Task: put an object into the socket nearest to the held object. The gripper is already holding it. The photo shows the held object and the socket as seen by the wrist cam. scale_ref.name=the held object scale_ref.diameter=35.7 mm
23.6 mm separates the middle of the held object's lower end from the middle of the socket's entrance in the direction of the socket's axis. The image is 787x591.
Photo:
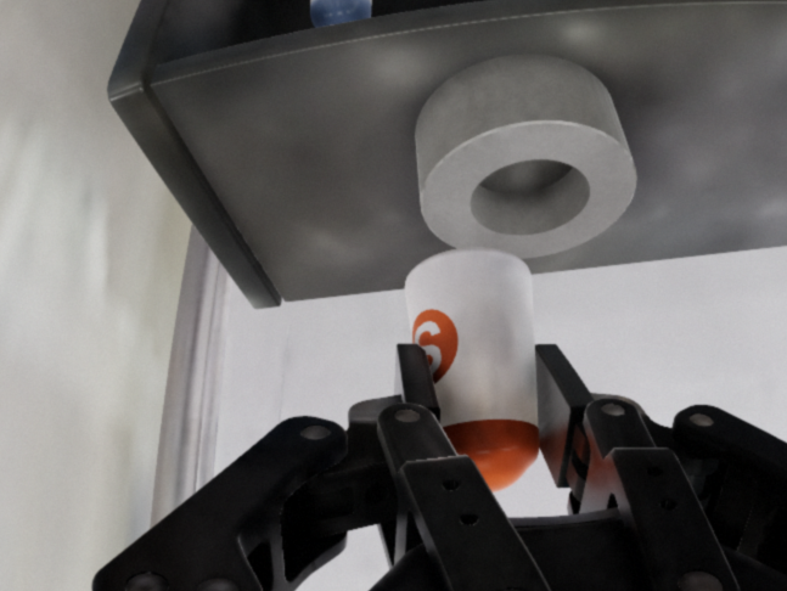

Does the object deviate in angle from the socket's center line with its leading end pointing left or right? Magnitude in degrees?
0°

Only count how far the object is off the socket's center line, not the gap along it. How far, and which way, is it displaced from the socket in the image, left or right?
21.4 mm left

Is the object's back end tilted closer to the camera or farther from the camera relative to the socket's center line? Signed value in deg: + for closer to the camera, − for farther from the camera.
-1

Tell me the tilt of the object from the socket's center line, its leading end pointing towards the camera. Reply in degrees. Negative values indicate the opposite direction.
1

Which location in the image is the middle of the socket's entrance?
(530, 200)

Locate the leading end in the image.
(467, 278)

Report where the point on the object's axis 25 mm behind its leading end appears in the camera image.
(475, 360)

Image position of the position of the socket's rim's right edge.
(590, 191)

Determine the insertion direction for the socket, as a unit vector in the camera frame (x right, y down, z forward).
[-0.01, -0.87, 0.50]

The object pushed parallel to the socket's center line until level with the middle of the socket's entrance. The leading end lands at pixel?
(460, 211)
